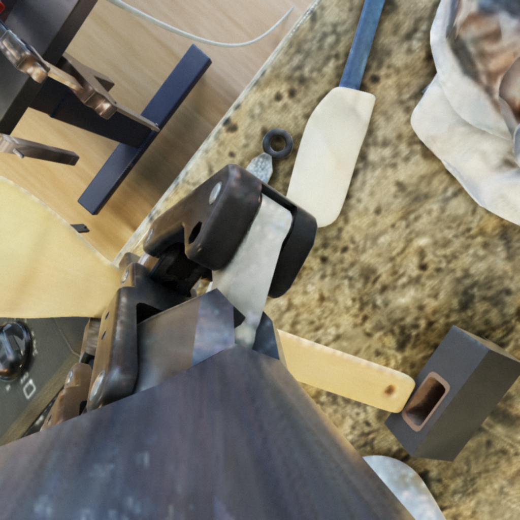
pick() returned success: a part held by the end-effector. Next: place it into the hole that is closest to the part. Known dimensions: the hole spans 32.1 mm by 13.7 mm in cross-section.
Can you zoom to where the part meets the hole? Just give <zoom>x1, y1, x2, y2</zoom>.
<zoom>260, 310, 460, 510</zoom>
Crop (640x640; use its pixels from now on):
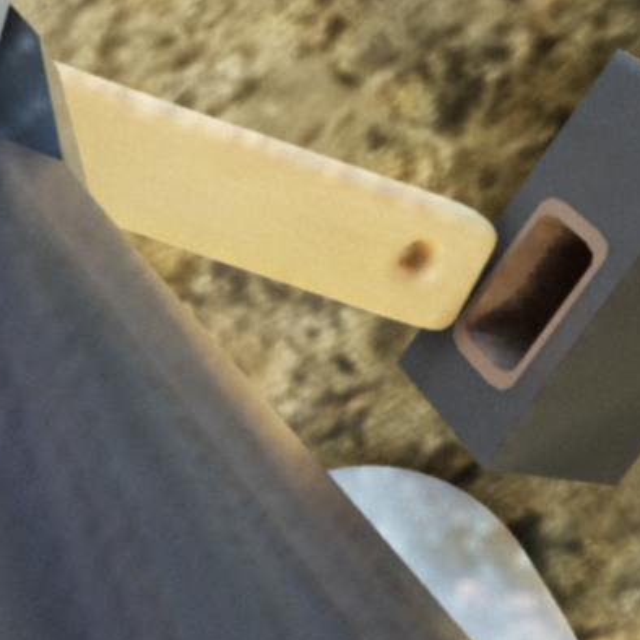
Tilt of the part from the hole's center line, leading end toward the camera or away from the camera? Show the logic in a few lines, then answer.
Leading end at (465, 273)
50 mm back along its center line: (288, 212)
If it were straight, that would be at (304, 232)
The difference has a component of 20.0 px away from the camera
At about 4.03 px/mm, that's 20.0 / 4.03 = 5.0 mm
Its back end leans asin(5.0 / 50) = 6° that way, so its leading end points toward the camera
=> Toward
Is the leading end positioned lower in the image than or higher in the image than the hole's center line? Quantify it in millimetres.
0.6 mm higher
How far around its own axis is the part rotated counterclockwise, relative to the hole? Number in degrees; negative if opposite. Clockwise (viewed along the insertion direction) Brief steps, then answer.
Across its leading end, its midline runs from (439, 321) to (491, 225)
Matched to the hole, that would run from (435, 316) to (496, 229)
So it's rolled about 7° counterclockwise
=> 7
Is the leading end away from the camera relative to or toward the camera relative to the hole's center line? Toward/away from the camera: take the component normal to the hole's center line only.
Away
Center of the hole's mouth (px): (526, 292)
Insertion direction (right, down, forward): [0.81, 0.34, 0.47]
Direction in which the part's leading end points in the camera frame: [0.85, 0.38, 0.37]
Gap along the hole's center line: 2.1 mm
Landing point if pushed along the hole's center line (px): (471, 275)
